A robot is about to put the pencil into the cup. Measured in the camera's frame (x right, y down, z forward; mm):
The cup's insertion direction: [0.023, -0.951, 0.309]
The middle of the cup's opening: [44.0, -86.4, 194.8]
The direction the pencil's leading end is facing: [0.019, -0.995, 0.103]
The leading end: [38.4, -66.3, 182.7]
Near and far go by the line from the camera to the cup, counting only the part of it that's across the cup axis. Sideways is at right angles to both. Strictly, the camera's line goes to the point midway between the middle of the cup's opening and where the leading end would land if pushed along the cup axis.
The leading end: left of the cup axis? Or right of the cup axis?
Left

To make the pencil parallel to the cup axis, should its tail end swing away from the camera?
No

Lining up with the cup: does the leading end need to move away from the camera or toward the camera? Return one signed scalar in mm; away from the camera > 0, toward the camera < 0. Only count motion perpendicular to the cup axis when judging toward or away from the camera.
6.3

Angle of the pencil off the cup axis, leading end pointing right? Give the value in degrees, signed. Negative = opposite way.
3
